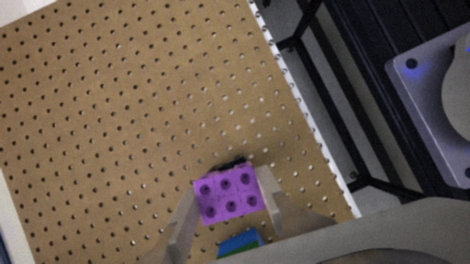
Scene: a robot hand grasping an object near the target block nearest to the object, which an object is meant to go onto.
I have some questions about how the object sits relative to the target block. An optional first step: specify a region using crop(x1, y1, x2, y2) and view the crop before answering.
crop(180, 130, 280, 230)
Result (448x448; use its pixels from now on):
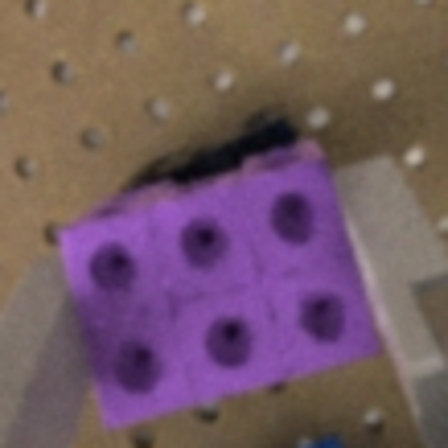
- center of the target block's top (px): (227, 219)
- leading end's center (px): (229, 244)
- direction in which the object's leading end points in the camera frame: [0.04, 0.10, 0.99]
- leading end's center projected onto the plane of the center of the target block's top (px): (232, 229)
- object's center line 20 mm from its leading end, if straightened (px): (222, 271)
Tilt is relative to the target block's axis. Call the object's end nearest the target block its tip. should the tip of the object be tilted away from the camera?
no
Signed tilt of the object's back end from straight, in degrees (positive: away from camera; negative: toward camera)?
-4°
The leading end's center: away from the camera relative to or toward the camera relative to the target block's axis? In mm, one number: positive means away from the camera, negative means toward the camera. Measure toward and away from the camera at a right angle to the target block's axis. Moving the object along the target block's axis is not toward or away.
+2.4
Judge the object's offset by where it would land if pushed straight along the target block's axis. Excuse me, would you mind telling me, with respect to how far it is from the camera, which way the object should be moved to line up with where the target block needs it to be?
Nearer the camera
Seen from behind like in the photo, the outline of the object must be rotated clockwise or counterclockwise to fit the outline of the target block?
counterclockwise
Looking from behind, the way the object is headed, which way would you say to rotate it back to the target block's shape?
Counterclockwise.
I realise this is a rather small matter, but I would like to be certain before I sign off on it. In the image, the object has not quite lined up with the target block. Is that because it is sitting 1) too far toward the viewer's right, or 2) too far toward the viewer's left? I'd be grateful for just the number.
1
